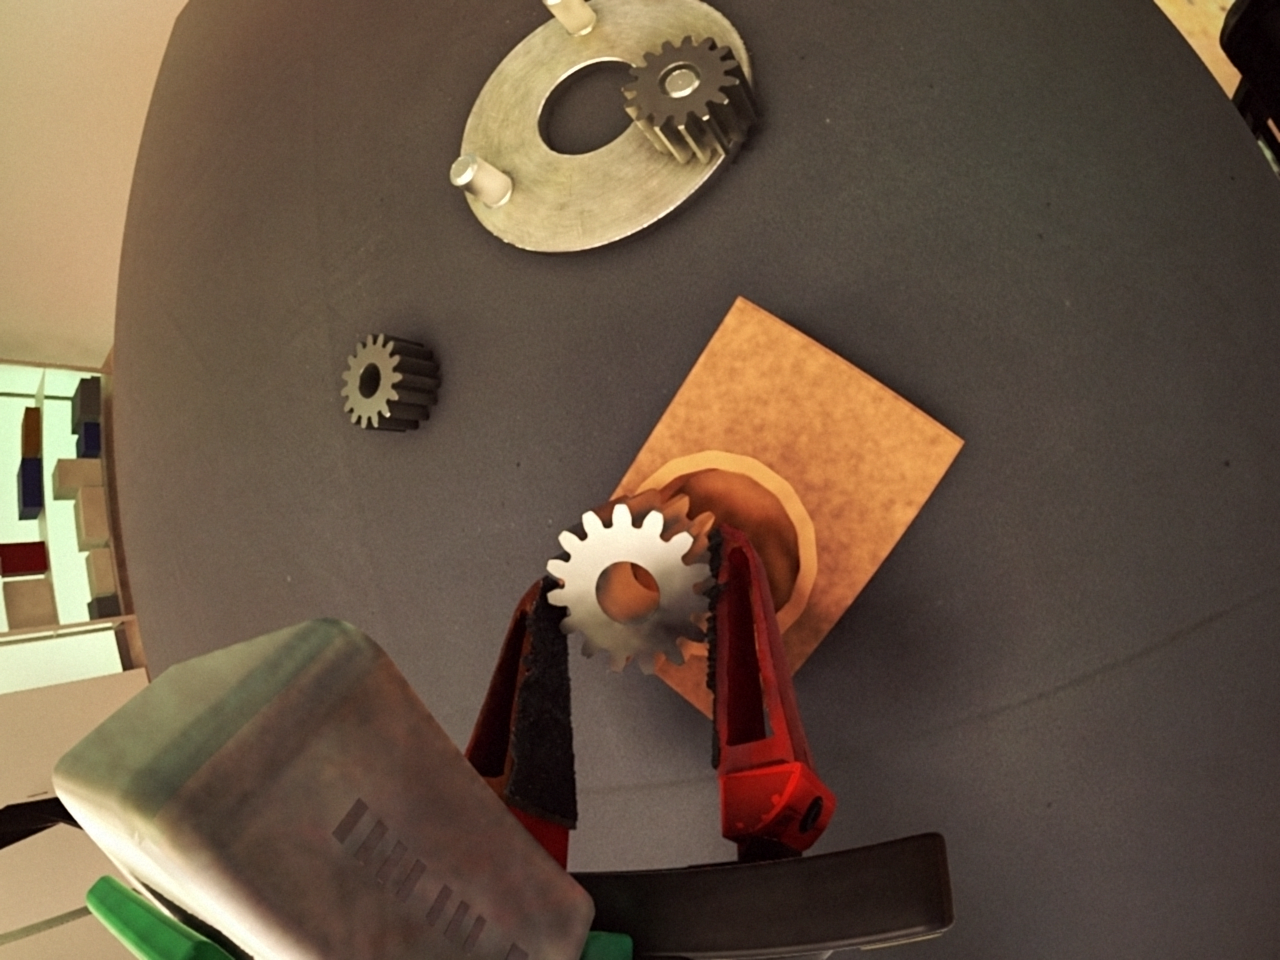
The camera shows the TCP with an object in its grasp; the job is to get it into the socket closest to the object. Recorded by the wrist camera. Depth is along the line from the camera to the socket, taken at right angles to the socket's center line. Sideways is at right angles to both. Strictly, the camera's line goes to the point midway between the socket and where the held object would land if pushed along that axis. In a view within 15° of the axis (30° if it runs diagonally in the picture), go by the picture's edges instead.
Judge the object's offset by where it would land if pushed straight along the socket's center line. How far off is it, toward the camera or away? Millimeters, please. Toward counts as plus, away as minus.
-13.8 mm

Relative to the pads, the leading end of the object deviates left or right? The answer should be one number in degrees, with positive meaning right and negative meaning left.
-0.2

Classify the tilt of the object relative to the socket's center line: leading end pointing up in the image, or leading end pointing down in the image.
Up

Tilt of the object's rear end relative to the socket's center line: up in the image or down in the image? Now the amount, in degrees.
Down, 8.4°

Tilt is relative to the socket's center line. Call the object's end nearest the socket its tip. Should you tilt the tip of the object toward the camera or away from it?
toward

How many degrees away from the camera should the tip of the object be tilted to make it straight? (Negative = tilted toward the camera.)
-2.4°
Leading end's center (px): [657, 565]
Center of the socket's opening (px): [712, 556]
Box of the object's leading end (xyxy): [586, 489, 735, 637]
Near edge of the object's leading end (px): [728, 535]
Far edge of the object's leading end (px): [593, 591]
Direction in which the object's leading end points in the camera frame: [0.31, -0.12, 0.94]
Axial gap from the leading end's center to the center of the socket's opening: 4.9 mm
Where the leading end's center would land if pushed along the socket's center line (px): [664, 563]
